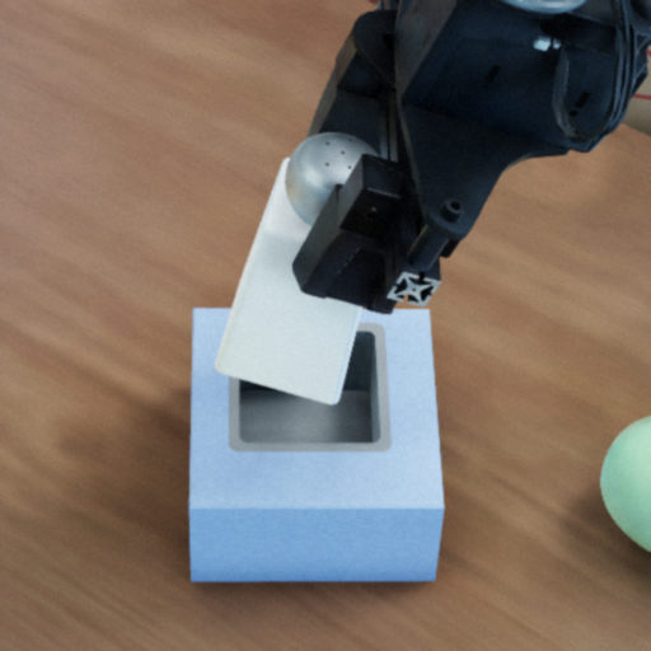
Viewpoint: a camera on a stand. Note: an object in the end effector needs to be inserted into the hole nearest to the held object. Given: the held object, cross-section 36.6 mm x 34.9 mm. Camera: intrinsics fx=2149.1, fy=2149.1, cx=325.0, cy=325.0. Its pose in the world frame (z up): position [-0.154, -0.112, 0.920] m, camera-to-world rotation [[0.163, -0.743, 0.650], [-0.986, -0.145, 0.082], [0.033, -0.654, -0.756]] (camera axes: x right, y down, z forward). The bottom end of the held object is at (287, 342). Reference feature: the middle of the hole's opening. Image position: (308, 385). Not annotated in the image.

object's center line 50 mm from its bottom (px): (324, 218)
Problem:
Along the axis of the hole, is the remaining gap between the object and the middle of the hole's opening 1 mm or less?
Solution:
no
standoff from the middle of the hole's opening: 2.39 cm
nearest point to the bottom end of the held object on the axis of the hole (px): (311, 331)
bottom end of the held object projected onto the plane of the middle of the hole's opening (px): (286, 396)
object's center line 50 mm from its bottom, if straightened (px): (291, 216)
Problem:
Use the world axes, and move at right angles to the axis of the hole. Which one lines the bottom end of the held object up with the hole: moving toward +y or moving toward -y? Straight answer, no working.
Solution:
-y
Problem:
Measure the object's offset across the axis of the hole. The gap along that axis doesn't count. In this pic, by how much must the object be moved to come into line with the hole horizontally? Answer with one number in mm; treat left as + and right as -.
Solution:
-6.2 mm
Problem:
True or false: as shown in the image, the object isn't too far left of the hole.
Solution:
False
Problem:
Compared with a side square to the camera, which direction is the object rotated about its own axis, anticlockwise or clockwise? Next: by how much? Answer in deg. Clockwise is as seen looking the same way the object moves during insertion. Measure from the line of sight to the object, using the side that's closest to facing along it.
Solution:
anticlockwise, 1 deg
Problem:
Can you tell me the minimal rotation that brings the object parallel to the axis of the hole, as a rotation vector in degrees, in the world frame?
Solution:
[-10, -2, 0]
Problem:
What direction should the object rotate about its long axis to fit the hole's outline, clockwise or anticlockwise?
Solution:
anticlockwise
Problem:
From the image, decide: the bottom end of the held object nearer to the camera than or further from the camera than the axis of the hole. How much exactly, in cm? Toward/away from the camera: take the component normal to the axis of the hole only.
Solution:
nearer, 0.43 cm
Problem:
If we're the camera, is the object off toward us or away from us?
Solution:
toward us
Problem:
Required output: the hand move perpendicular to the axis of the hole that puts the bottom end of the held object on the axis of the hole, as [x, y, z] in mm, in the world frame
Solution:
[5.2, -5.6, 0.0]
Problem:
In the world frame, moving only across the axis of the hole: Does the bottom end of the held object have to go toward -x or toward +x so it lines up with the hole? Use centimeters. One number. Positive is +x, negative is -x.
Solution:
0.52
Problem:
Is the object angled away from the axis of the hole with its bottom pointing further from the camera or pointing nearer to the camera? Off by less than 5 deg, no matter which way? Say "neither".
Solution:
neither
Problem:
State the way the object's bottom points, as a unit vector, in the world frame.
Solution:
[-0.03, 0.17, -0.99]
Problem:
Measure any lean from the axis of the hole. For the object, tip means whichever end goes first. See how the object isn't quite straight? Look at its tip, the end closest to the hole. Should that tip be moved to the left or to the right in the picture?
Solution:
Right
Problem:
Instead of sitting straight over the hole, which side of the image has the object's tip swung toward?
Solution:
Left
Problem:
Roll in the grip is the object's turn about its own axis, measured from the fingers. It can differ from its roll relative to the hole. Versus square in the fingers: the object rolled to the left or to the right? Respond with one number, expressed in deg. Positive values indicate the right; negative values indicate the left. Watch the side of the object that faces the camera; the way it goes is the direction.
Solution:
-12
